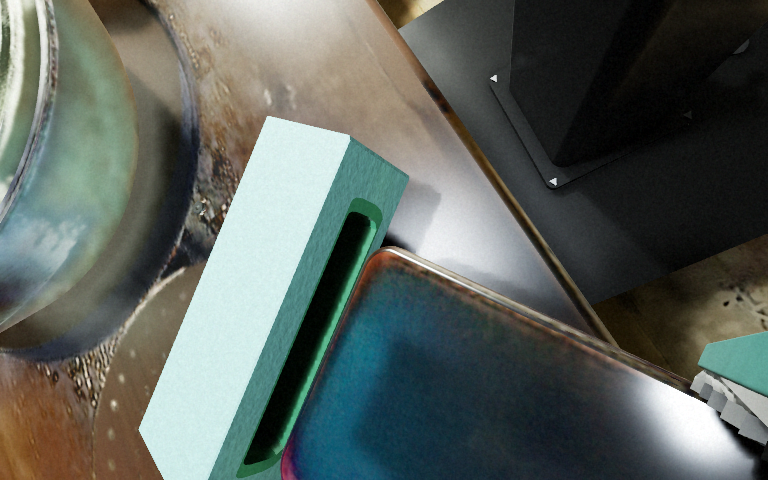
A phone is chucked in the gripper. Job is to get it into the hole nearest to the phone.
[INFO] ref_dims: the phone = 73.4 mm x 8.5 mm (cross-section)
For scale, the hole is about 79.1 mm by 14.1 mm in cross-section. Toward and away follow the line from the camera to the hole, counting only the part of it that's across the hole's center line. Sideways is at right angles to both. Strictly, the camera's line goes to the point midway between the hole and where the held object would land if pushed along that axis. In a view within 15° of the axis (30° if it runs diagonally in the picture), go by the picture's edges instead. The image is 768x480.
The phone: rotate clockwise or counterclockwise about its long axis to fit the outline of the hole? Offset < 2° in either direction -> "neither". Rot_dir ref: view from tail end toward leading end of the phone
neither
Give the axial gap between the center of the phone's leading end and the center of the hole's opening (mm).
6.9
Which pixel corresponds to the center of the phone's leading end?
(330, 356)
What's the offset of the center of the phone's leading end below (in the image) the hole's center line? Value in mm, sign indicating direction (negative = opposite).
0.5
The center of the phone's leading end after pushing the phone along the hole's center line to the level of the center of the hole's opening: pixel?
(315, 344)
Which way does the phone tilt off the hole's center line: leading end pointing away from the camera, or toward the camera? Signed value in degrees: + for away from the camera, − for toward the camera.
0
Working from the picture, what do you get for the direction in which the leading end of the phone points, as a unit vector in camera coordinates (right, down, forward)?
[-0.72, -0.33, 0.61]
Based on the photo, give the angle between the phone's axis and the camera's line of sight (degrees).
55
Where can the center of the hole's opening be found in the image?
(313, 339)
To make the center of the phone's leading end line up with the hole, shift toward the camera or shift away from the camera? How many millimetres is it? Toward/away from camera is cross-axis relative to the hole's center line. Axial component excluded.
2.4 mm toward
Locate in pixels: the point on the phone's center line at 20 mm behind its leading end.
(380, 397)
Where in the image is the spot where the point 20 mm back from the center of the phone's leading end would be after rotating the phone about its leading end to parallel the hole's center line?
(380, 397)
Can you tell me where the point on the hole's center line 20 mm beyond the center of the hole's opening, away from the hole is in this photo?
(359, 377)
